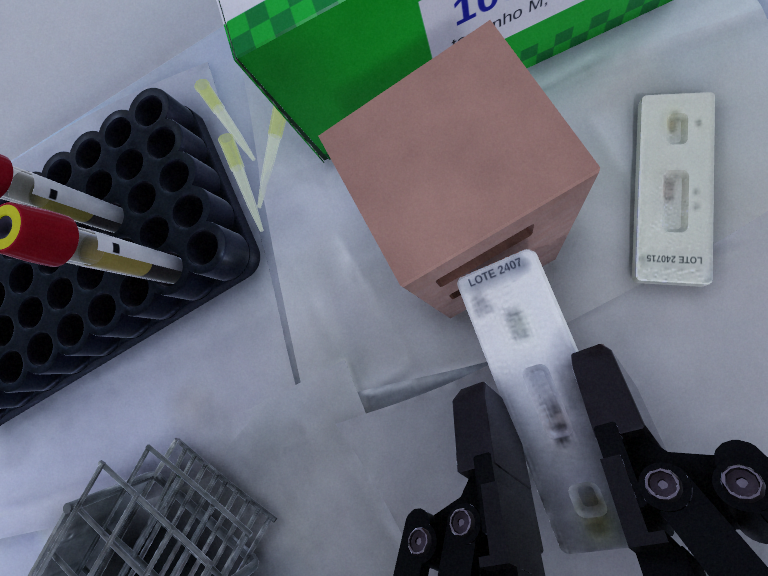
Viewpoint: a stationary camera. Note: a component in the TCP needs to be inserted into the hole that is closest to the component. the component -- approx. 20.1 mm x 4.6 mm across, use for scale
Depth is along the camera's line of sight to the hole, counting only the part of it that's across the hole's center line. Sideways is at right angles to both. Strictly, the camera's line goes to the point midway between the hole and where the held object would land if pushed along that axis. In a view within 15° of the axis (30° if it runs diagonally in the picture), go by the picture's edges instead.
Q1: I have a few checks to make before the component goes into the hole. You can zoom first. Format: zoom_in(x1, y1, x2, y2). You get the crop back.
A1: zoom_in(300, 110, 750, 560)
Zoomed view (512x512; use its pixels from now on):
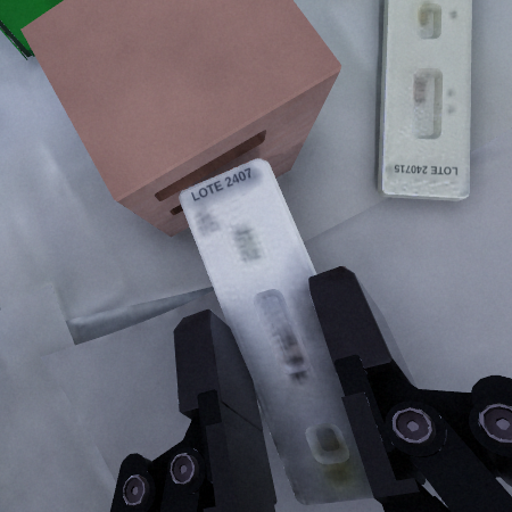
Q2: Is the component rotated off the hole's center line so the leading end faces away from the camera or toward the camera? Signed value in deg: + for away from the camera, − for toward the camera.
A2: -2
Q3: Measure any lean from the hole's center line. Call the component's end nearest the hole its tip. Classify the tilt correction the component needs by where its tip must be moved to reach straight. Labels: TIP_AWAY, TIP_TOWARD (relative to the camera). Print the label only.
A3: TIP_AWAY
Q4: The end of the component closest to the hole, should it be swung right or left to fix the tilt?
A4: It should be swung left.
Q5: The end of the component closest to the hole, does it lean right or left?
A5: It leans right.
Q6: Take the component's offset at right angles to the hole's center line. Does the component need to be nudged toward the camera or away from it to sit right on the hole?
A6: Toward it
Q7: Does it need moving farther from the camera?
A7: No.
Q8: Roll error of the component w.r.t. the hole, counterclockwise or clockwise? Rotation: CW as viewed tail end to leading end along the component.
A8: counterclockwise
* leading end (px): [219, 175]
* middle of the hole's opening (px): [210, 167]
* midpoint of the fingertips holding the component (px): [270, 306]
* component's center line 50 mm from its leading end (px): [314, 405]
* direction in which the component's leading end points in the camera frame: [-0.33, -0.93, 0.18]
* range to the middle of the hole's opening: 10.8 cm
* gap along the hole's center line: 1.6 mm
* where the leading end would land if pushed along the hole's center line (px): [216, 169]
